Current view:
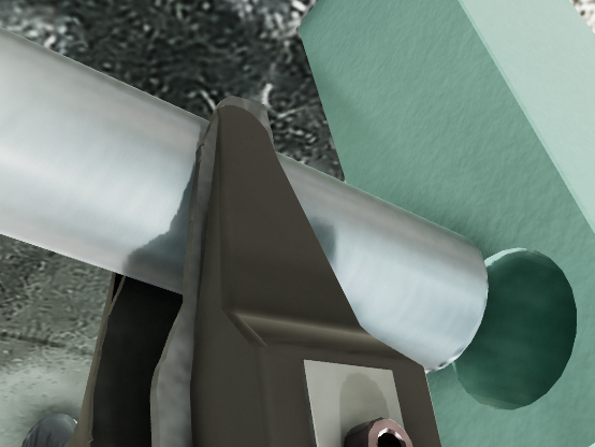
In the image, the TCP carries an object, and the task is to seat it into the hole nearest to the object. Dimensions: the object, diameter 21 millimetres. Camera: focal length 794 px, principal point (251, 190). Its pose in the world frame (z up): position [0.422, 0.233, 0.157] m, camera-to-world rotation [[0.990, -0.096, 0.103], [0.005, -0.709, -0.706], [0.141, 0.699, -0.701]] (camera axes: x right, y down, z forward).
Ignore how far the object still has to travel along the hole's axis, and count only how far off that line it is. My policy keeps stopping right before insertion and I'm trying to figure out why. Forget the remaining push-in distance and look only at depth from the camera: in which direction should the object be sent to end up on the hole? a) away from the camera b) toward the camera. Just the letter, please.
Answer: b
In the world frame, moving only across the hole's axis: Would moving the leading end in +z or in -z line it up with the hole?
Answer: +z
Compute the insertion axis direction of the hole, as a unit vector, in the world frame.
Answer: [0.86, -0.52, 0.00]
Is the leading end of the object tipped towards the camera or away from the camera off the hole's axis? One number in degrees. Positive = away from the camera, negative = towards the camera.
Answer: -1
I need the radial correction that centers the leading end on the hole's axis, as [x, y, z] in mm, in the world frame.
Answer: [3.9, 6.4, 8.8]
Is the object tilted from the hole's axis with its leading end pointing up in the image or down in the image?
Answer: Down
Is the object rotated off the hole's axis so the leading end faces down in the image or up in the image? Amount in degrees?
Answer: 4° down
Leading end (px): (432, 301)
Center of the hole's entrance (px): (507, 326)
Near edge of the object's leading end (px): (483, 316)
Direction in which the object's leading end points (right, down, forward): [0.83, 0.35, 0.43]
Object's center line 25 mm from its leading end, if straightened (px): (291, 259)
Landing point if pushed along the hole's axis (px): (450, 306)
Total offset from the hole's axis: 11.6 mm
